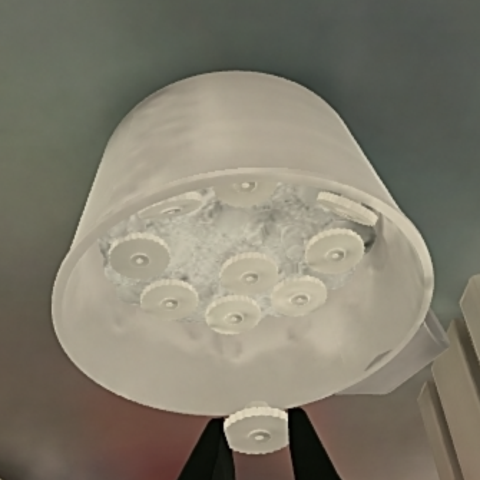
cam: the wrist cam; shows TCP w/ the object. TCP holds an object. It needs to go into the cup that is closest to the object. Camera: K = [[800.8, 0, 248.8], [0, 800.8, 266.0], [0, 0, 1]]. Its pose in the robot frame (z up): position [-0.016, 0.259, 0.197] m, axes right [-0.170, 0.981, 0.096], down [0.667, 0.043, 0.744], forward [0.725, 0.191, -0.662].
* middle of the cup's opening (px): (245, 316)
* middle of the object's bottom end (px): (256, 407)
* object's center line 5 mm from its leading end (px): (258, 427)
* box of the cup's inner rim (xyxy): [65, 184, 422, 412]
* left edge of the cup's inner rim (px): (67, 337)
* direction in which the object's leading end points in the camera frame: [-0.06, -0.73, 0.68]
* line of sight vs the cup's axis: 52°
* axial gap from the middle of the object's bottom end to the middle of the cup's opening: 28.3 mm
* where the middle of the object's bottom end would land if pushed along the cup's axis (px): (244, 307)
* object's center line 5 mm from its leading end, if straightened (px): (259, 427)
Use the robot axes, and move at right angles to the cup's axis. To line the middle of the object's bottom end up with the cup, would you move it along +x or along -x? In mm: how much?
+x, 3.5 mm
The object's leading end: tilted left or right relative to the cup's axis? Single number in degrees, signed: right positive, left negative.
+2
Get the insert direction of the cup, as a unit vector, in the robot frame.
[0.00, 0.00, -1.00]
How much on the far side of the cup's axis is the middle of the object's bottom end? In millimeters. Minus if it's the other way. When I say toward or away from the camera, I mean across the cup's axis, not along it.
-3.6
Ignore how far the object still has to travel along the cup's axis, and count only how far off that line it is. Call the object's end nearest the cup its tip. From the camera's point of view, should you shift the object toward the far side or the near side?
The far side
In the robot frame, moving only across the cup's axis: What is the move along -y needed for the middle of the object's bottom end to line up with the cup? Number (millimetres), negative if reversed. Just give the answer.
-0.8
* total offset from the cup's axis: 3.6 mm
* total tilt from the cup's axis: 2°
